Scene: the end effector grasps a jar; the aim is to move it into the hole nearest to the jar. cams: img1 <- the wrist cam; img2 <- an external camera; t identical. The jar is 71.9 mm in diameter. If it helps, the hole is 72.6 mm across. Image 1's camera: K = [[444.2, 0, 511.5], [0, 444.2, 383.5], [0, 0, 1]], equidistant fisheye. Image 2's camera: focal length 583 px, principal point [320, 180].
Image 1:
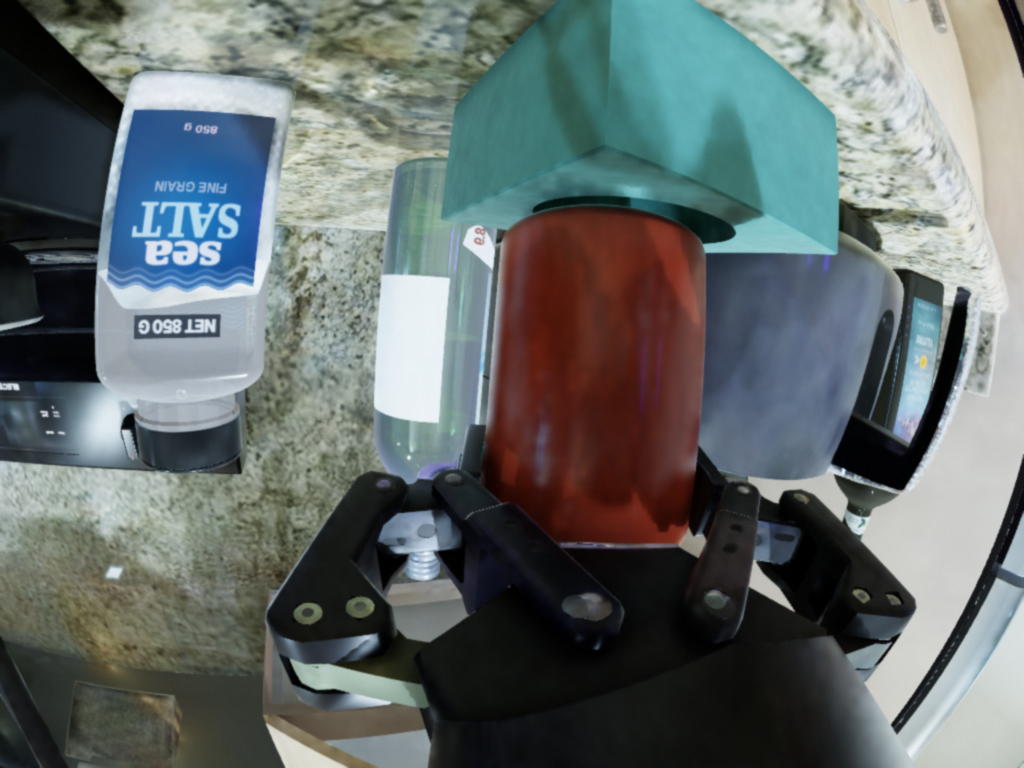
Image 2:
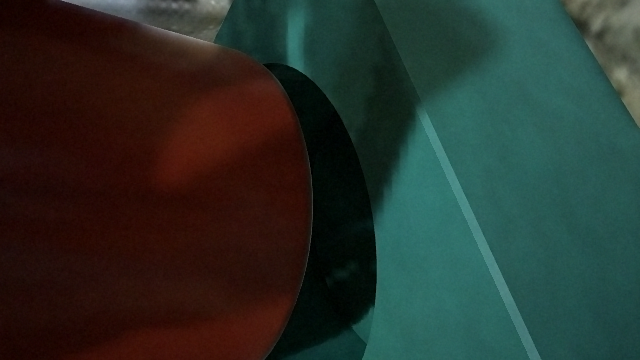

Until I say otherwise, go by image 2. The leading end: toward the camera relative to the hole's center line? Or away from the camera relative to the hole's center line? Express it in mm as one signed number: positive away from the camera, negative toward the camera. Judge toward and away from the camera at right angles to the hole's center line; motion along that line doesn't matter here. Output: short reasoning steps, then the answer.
Image 2: leading end at [214, 216], hole at [268, 235]
Image 1: leading end at [603, 241], hole at [634, 223]
Let g be the gap along the axis, d the offset away from image 2's camera, and s the offset downward in image 2
s ≈ -5.4 mm
In image 2 it looks 11.1 mm out along the axis: 0.88 g + 0.47 d + 0.01 s = 11.1
In image 1 it looks -10.3 mm across the axis (right is positive): -0.88 d + 0.48 s = -10.3
Solving: g = 8.0 mm, d = 8.8 mm
Answer: +8.8

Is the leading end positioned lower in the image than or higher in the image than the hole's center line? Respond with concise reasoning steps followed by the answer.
Leading end at [214, 216], hole at [268, 235]
Gap along the axis ≈ 8.0 mm
Pushed straight in, it lands at [247, 213]
Its miss has a component of 24.5 px up in the image
Scale that way ≈ 4.54 px/mm
Offset = 24.5 / 4.54 = 5.4 mm
Answer: Higher

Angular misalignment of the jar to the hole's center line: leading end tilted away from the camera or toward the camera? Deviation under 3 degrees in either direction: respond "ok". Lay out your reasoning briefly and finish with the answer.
If it were straight, the jar would be seen about 67° from end-on
It's seen about 58° from end-on
Its back end leans 67 - 58 = 9° toward the camera, so its leading end points away from the camera
Answer: Away

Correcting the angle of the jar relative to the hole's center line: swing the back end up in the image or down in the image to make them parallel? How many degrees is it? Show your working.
Leading end at [214, 216]
30 mm back along its center line: [75, 208]
If it were straight, that would be at [69, 231]
The difference has a component of 21.4 px up in the image
At about 5.3 px/mm, that's 21.4 / 5.3 = 4.0 mm
Its back end leans asin(4.0 / 30) = 8° that way, so its leading end points down in the image
Answer: Down, 8 degrees

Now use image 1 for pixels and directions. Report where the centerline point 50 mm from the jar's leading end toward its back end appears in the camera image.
[596, 382]

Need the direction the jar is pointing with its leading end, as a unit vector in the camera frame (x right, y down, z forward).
[0.08, -1.00, 0.02]

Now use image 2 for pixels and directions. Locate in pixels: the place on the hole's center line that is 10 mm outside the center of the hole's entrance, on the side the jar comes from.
[225, 241]

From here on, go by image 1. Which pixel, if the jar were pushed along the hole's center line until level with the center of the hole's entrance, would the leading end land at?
[605, 220]
